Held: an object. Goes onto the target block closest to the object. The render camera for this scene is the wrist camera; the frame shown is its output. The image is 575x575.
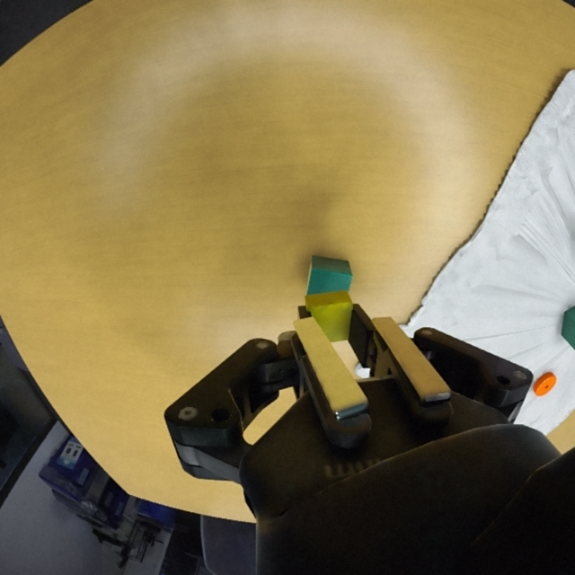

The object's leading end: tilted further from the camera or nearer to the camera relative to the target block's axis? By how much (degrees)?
Further, 0.6 deg
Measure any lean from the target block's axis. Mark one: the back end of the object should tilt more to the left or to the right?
left
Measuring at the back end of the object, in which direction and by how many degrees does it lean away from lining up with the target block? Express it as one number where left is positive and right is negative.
-7.6°
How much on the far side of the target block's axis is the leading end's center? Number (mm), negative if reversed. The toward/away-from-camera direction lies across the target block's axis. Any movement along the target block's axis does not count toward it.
-1.2
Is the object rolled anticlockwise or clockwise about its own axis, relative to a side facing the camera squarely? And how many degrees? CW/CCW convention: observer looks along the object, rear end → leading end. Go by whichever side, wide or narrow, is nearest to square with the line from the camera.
Clockwise, 11.3 deg
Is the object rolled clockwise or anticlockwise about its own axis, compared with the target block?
Anticlockwise
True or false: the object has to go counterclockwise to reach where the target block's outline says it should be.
False.
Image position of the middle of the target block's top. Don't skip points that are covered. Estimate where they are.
[328, 289]
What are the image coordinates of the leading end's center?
[327, 311]
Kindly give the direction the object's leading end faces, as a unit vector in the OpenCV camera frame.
[-0.04, -0.43, 0.90]
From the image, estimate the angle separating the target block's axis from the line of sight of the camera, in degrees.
27.4 deg
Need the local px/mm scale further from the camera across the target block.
1.3
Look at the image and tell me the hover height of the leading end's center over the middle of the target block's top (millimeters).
30.8 mm
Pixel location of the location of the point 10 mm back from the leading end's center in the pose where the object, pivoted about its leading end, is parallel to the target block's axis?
[327, 320]
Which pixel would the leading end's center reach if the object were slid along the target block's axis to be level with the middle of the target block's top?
[325, 288]
